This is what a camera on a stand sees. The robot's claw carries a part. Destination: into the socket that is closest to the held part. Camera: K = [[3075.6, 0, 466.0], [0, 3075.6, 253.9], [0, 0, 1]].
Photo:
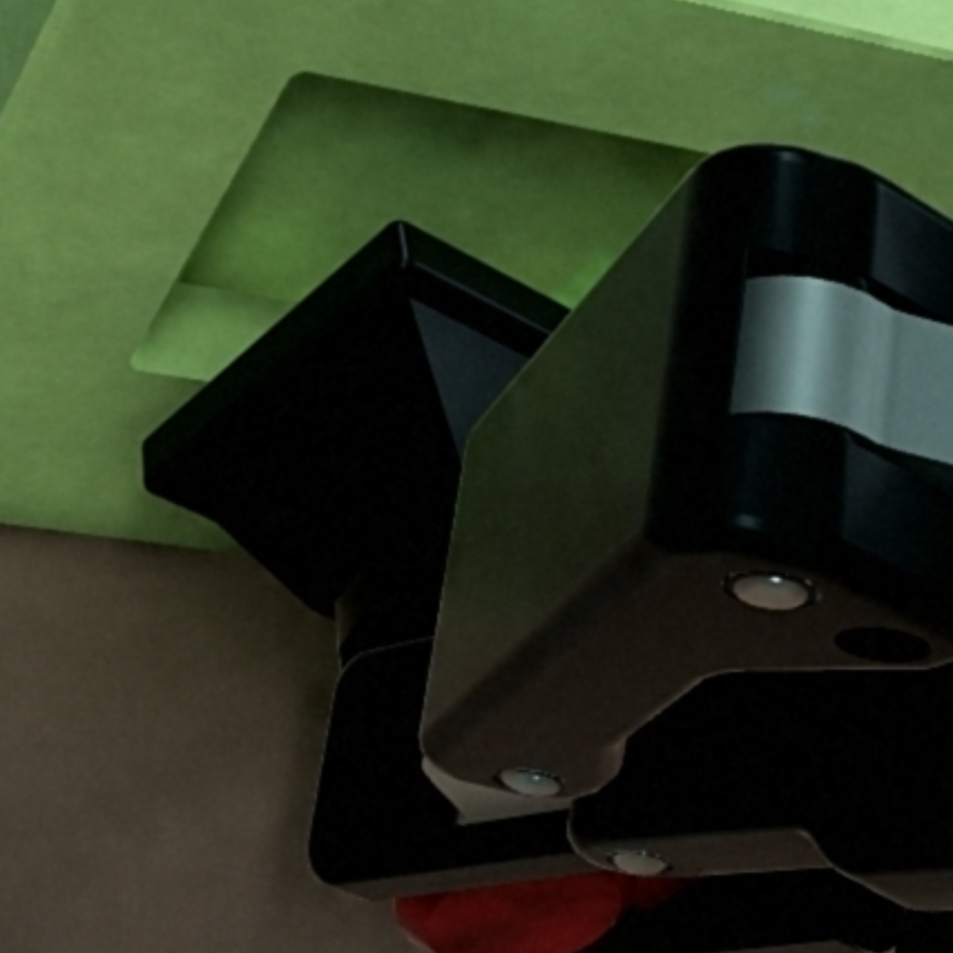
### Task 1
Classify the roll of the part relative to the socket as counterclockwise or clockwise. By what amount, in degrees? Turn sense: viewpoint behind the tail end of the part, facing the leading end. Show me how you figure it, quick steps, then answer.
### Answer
Across its leading end, its midline runs from [328, 526] to [589, 311]
Matched to the socket, that would run from [376, 541] to [539, 293]
So it's rolled about 17° clockwise
Final answer: clockwise, 17°

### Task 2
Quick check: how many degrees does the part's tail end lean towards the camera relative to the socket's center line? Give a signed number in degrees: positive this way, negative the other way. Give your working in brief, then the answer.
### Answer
If it were straight, the part would be seen about 53° from end-on
It's seen about 50° from end-on
Its tail end leans 53 - 50 = 3° closer to the camera, so its leading end points farther from the camera
Final answer: 3

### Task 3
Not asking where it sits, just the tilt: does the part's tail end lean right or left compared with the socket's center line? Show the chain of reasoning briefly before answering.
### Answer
Leading end at [454, 422]
50 mm back along its center line: [529, 838]
If it were straight, that would be at [548, 849]
The difference has a component of 16.4 px left
At about 10.95 px/mm, that's 16.4 / 10.95 = 1.5 mm
Its tail end leans asin(1.5 / 50) = 2° that way, so its leading end points right
Final answer: left

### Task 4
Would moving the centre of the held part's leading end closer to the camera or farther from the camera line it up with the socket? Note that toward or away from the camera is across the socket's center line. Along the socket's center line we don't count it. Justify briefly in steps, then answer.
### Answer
Leading end at [454, 422], socket at [462, 271]
Gap along the axis ≈ 10.1 mm
Pushed straight in, it lands at [438, 346]
Its miss has a component of 68.4 px farther from the camera
Scale that way ≈ 6.13 px/mm
Offset = 68.4 / 6.13 = 11.2 mm
Final answer: closer
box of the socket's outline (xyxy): [125, 68, 803, 442]
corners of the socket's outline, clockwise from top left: [294, 68], [803, 172], [603, 442], [125, 368]
